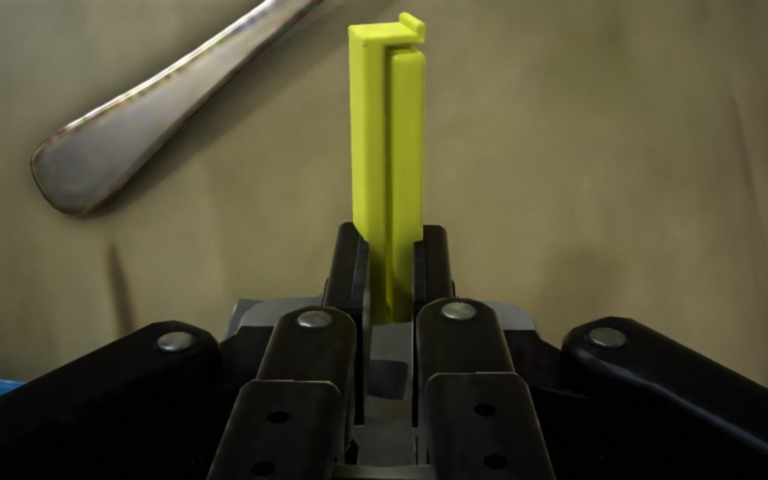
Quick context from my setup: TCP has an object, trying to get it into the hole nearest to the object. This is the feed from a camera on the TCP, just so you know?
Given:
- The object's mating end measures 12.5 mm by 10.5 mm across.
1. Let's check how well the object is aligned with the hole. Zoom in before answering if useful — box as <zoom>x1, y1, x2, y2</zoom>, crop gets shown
<zoom>200, 90, 590, 480</zoom>
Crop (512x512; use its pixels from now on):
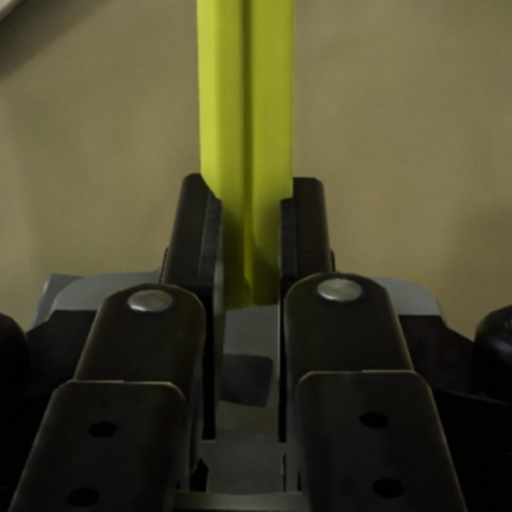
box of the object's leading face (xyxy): [205, 272, 289, 316]
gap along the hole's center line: 13.8 mm
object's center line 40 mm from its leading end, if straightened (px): (282, 32)
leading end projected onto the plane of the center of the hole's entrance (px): (234, 374)

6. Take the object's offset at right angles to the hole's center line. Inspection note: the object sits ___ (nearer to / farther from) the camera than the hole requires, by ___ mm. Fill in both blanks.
Farther from, 0.8 mm

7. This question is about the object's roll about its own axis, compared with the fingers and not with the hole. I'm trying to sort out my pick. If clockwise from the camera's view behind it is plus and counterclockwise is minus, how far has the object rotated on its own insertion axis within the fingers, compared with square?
-17°

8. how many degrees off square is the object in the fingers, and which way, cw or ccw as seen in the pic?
17° ccw

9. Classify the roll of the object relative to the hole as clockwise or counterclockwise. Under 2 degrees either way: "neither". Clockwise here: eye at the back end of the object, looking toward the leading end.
counterclockwise

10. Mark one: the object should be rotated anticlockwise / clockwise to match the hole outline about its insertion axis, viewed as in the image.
clockwise

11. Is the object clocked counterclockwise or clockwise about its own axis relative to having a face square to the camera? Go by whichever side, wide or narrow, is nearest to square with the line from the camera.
counterclockwise
